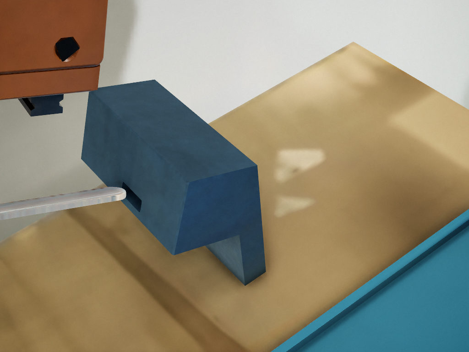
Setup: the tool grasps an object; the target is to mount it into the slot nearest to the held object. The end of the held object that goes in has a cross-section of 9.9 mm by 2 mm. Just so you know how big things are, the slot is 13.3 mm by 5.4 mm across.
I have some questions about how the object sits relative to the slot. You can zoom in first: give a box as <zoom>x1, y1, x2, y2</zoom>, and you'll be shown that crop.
<zoom>20, 120, 170, 270</zoom>
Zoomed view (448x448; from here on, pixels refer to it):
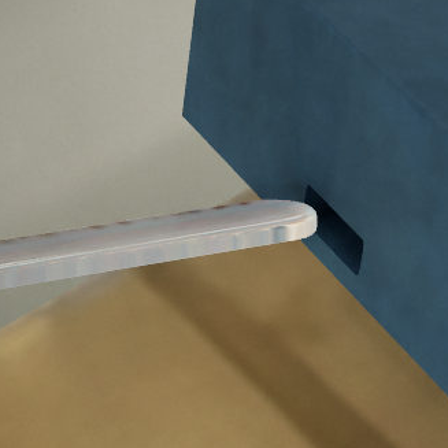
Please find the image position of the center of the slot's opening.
(332, 229)
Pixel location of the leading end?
(314, 214)
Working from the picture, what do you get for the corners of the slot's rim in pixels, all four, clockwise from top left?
(307, 182), (364, 241), (358, 277), (301, 218)
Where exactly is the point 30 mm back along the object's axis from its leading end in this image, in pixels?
(79, 252)
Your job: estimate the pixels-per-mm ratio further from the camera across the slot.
4.1
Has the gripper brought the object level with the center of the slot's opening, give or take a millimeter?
Yes
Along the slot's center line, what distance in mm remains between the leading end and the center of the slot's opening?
0.3 mm
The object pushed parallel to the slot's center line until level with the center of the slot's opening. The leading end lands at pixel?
(316, 214)
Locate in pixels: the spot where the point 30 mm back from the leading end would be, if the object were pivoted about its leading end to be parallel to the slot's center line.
(92, 268)
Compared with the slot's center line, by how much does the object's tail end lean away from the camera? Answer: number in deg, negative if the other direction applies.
6
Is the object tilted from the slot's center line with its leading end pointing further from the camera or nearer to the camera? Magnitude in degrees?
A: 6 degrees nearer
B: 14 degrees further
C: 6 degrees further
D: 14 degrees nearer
A
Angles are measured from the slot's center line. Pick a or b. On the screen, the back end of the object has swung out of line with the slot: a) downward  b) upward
b
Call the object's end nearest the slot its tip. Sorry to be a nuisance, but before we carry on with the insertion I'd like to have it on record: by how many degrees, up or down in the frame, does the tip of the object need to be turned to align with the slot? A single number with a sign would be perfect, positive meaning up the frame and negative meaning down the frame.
+4°
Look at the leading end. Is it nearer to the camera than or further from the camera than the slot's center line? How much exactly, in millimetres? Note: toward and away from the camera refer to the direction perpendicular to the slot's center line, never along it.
Further, 2.9 mm
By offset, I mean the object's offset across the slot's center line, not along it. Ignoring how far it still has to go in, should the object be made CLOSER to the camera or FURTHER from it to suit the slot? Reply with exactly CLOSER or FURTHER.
CLOSER
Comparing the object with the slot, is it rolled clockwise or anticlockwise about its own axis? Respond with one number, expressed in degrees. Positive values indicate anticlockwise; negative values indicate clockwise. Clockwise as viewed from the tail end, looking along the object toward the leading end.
14
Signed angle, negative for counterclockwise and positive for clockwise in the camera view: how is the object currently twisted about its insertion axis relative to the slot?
-14°
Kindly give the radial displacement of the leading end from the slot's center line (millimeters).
3.7 mm
